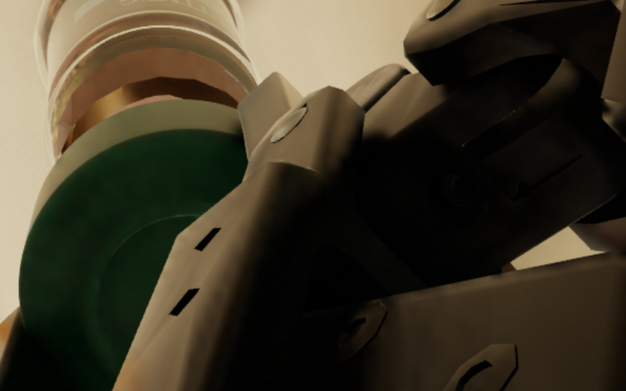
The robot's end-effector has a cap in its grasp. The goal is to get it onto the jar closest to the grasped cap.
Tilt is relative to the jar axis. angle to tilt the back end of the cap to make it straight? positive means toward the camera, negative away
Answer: -2°

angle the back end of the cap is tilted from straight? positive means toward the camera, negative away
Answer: +2°

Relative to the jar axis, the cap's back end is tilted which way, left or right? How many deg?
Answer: left, 1°

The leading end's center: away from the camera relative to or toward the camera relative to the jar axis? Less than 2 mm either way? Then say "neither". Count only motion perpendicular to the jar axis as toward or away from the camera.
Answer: toward

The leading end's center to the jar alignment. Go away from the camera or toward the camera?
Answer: away
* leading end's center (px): (179, 241)
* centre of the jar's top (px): (164, 184)
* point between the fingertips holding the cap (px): (183, 257)
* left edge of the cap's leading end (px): (32, 268)
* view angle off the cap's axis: 23°
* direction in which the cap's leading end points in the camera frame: [-0.06, -0.24, 0.97]
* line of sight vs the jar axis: 22°
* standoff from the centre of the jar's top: 33 mm
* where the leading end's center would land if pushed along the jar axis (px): (163, 154)
